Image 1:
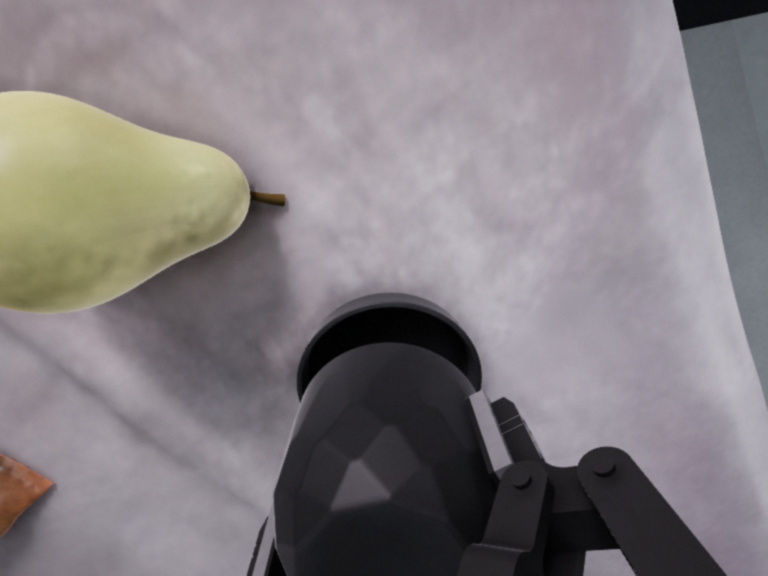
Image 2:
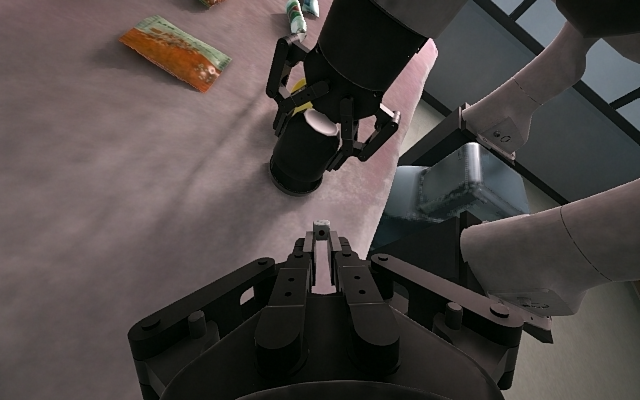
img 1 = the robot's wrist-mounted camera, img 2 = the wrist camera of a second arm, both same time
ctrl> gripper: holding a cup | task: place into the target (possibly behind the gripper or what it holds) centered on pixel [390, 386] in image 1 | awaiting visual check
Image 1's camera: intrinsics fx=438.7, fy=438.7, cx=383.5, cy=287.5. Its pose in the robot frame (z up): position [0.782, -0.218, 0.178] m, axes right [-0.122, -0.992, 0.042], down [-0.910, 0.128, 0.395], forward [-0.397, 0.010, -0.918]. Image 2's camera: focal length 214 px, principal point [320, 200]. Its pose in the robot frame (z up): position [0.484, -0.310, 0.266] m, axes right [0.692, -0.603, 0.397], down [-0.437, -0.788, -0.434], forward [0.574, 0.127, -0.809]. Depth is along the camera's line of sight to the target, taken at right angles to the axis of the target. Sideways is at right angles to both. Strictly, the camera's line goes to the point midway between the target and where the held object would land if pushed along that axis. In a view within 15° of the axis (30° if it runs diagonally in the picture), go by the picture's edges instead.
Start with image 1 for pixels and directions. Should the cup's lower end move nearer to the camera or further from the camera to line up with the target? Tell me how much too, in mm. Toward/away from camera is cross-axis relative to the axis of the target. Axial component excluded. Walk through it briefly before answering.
Image 1: leading end at [390, 428], target at [390, 386]
Image 2: leading end at [299, 160], target at [297, 168]
Let g be the gap along the axis, d the offset away from image 1's camera, and s the offset to the right in image 1
s ≈ -1.4 mm
In image 1 it looks 16.7 mm out along the axis: 0.59 g + 0.81 d = 16.7
In image 2 it looks 11.2 mm out along the axis: 0.63 g - 0.66 d - 0.4 s = 11.2
Solving: g = 21.8 mm, d = 4.7 mm
Final answer: nearer, 4.7 mm

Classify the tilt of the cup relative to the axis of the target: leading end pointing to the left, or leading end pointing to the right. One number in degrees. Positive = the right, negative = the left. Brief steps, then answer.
Leading end at [390, 428]
50 mm back along its center line: [387, 526]
If it were straight, that would be at [399, 543]
The difference has a component of 10.9 px to the left
At about 3.35 px/mm, that's 10.9 / 3.35 = 3.3 mm
Its rear end leans asin(3.3 / 50) = 4° that way, so its leading end points to the right
Final answer: 4

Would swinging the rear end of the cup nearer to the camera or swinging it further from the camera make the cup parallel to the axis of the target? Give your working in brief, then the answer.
Leading end at [390, 428]
50 mm back along its center line: [387, 526]
If it were straight, that would be at [399, 543]
The difference has a component of 16.6 px nearer to the camera
At about 2.33 px/mm, that's 16.6 / 2.33 = 7.1 mm
Its rear end leans asin(7.1 / 50) = 8° that way, so its leading end points further from the camera
Final answer: further

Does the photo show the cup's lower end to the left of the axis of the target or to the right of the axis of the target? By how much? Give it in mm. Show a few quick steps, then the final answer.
Leading end at [390, 428], target at [390, 386]
Gap along the axis ≈ 21.9 mm
Pushed straight in, it lands at [387, 395]
Its miss has a component of 3.1 px to the left
Scale that way ≈ 2.23 px/mm
Offset = 3.1 / 2.23 = 1.4 mm
Final answer: left, 1.4 mm
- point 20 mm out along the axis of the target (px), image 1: [392, 416]
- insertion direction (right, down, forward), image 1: [-0.04, -0.40, 0.92]
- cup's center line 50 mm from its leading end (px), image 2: [315, 133]
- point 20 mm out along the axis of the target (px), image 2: [301, 161]
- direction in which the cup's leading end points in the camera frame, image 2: [-0.46, 0.54, 0.71]
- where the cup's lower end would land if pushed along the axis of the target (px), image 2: [294, 169]

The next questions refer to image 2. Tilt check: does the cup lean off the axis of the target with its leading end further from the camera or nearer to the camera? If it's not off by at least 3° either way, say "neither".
nearer

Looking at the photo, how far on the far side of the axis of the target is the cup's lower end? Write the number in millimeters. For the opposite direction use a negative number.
-3.3

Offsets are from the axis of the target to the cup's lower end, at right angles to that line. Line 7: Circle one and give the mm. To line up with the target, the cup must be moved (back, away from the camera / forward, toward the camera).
Back, away from the camera, 3.3 mm
